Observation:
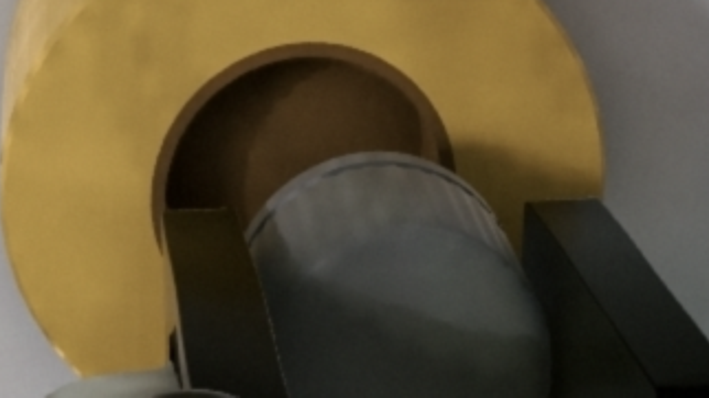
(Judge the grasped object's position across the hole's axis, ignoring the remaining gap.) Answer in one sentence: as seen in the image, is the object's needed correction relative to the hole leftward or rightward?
Its needed correction is leftward.

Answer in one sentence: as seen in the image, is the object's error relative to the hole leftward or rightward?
Its error is rightward.

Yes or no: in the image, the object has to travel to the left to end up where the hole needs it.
Yes

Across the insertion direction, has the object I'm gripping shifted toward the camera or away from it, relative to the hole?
It has shifted away from the camera.

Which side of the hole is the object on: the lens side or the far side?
the far side

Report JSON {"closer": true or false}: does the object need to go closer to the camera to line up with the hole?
{"closer": true}

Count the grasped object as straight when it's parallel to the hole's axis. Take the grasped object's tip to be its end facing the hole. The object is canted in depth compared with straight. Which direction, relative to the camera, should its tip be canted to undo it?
Toward the camera

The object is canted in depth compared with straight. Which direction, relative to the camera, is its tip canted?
Away from the camera

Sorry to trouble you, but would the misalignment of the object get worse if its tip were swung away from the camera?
Yes
